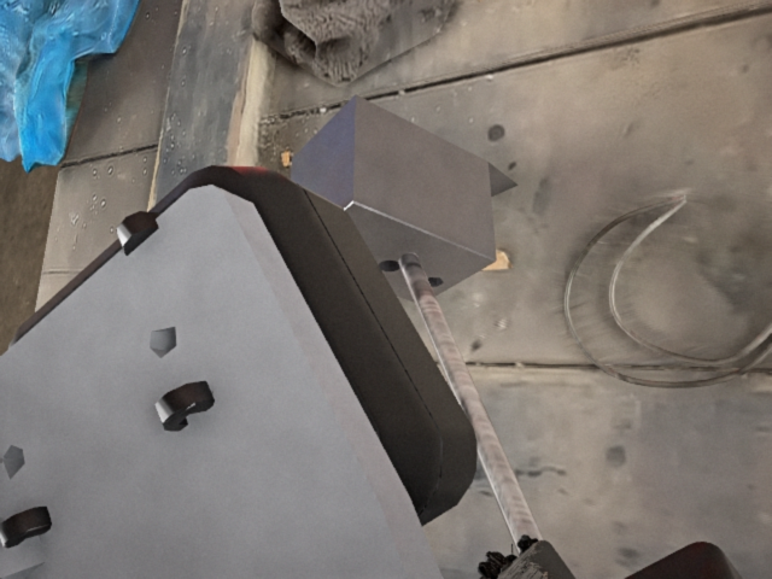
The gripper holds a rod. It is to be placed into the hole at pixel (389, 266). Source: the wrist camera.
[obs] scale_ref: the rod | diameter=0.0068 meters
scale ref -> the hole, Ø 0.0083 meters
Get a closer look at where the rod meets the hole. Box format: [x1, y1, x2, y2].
[320, 170, 510, 360]
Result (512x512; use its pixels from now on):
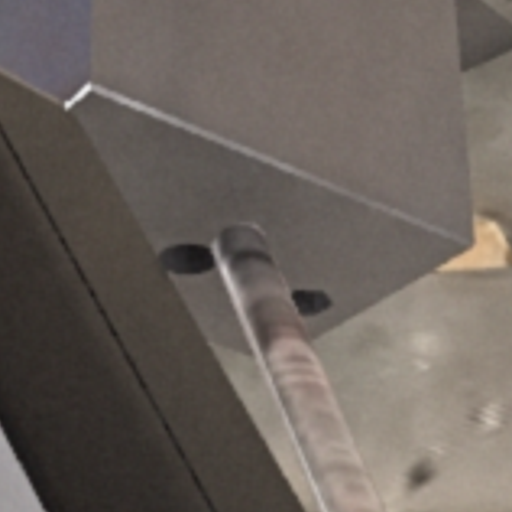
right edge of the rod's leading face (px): (264, 238)

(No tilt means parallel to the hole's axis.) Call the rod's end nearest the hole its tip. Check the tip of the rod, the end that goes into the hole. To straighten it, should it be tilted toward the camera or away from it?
Toward the camera

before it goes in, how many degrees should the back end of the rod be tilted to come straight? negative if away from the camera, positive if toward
-18°
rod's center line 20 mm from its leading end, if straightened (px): (240, 388)
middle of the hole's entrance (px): (187, 259)
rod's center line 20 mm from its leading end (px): (284, 352)
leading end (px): (238, 243)
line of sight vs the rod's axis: 44 deg
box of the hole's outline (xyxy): [156, 244, 218, 274]

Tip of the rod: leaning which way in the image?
Left
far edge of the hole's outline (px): (188, 275)
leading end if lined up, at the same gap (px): (187, 305)

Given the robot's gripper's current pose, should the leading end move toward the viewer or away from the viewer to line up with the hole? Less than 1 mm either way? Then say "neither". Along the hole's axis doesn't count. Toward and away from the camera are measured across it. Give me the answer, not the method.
away

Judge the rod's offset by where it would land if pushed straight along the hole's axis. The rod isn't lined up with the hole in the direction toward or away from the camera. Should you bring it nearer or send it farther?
Farther
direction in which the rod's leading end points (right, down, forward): [-0.25, -0.66, 0.70]
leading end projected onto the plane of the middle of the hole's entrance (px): (237, 195)
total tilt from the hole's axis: 23 deg
